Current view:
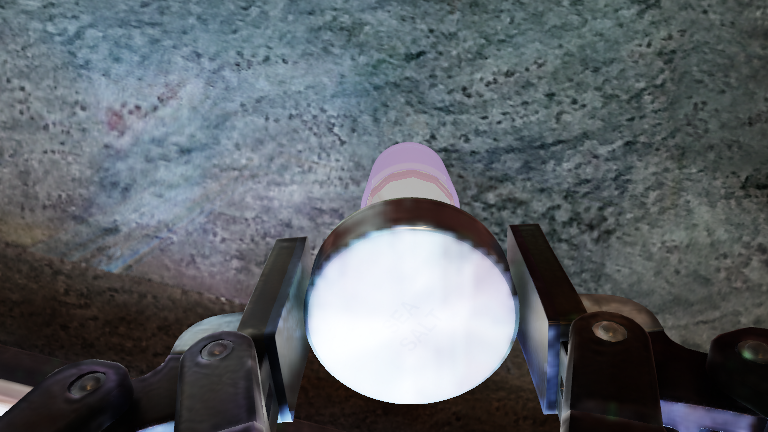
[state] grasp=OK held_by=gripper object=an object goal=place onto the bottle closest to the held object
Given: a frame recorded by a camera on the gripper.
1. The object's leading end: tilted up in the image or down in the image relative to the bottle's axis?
Up
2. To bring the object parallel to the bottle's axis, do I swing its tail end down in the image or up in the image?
Up
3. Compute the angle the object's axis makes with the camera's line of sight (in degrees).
32
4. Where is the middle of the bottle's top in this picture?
(410, 221)
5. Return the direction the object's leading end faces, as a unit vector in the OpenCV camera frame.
[0.03, -0.42, 0.91]
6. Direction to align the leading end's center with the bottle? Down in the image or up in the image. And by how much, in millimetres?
11.4 mm down
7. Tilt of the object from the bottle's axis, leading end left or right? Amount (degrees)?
0°
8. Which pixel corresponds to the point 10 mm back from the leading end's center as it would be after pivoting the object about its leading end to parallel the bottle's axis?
(410, 304)
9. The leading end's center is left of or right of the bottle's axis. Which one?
Left
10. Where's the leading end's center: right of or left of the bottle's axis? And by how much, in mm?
1.5 mm left
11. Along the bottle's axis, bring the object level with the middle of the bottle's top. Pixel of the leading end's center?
(407, 193)
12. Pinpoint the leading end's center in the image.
(410, 287)
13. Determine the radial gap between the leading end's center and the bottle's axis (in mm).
11.5
